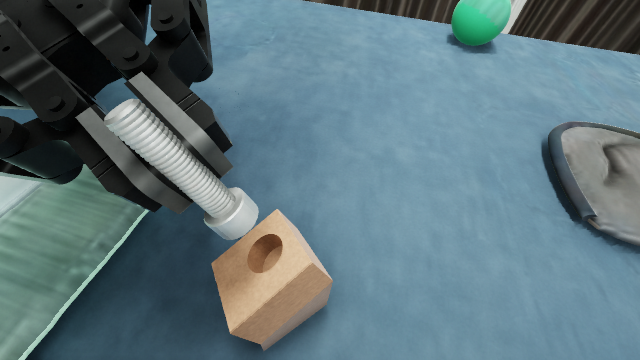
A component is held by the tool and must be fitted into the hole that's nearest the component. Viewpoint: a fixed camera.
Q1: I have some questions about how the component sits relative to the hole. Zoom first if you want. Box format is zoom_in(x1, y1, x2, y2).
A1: zoom_in(40, 40, 310, 310)
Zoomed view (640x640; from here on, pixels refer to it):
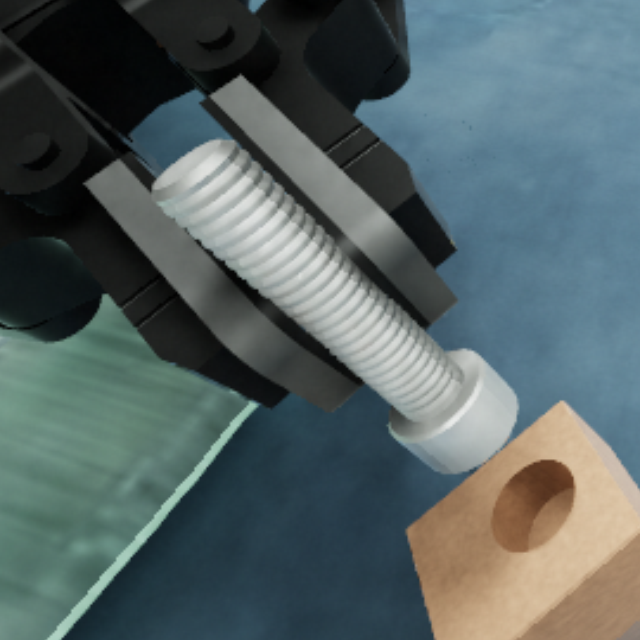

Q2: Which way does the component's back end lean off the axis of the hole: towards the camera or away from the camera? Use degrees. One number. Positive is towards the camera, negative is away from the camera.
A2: 1

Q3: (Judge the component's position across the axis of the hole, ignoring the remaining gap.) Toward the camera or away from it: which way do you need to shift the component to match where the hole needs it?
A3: Away

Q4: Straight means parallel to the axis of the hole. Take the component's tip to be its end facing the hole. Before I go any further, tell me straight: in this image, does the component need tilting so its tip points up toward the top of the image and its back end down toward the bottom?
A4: Yes

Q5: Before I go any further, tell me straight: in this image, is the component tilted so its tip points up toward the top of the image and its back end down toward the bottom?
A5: No

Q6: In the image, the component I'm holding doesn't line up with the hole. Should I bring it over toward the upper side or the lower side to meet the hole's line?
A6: lower
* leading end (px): (475, 430)
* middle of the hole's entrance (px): (532, 504)
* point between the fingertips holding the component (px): (335, 297)
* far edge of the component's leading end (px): (449, 411)
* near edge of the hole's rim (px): (561, 527)
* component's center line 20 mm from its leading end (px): (385, 347)
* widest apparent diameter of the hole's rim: 105 px
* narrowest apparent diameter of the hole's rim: 70 px
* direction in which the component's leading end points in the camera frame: [0.39, 0.64, 0.67]
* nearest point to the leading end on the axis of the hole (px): (454, 445)
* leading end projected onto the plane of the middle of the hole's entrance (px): (551, 490)
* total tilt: 3 degrees
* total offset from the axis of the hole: 3.9 mm
